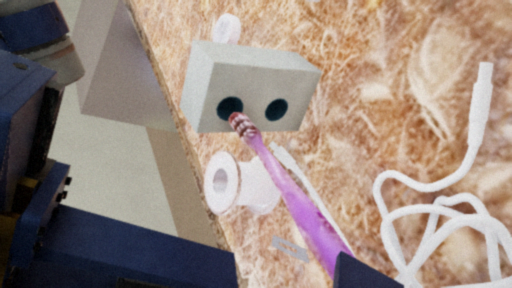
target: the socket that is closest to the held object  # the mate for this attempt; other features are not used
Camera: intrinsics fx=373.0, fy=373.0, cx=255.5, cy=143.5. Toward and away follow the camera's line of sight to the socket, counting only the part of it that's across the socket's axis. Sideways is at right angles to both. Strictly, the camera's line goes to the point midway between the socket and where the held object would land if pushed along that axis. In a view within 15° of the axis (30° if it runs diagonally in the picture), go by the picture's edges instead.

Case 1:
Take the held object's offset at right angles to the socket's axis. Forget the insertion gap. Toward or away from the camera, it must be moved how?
Toward the camera

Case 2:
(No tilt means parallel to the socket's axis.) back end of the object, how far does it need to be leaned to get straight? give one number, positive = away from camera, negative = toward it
+3.5°

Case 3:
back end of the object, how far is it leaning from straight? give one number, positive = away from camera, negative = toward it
-3.5°

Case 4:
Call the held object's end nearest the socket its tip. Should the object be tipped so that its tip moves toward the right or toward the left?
Its tip should move toward the left.
